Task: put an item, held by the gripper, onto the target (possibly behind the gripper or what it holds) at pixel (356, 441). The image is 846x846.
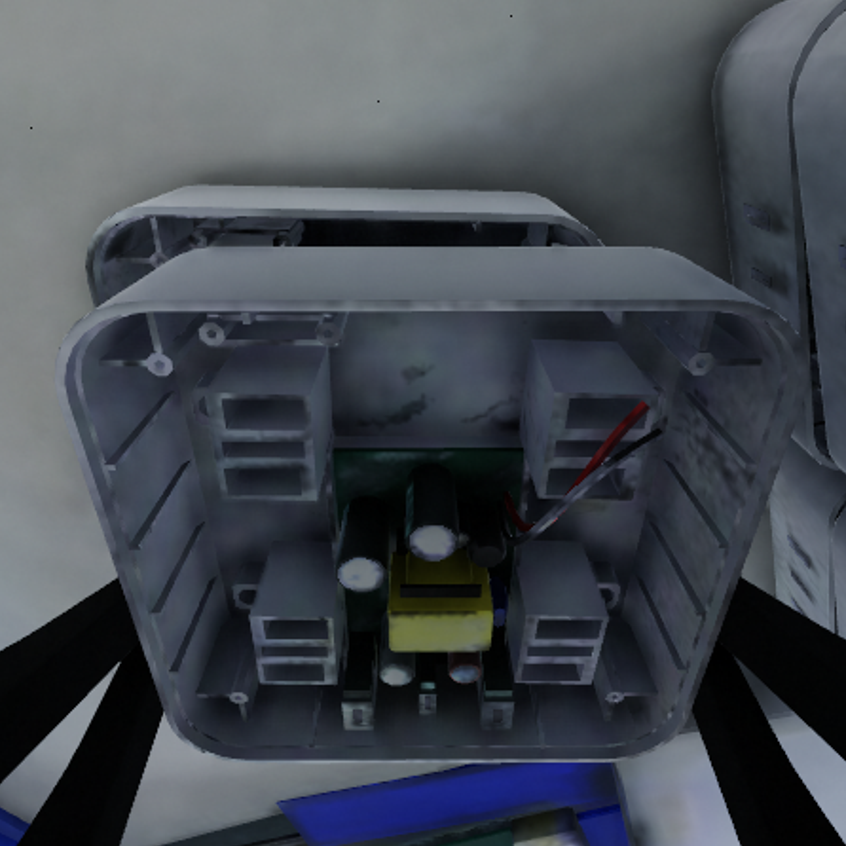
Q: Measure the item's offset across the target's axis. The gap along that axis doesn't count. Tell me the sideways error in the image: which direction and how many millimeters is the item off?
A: Right, 14 mm

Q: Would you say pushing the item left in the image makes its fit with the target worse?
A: No

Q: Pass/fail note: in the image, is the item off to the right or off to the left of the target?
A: Off to the right

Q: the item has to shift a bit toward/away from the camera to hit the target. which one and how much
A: toward, 2 mm
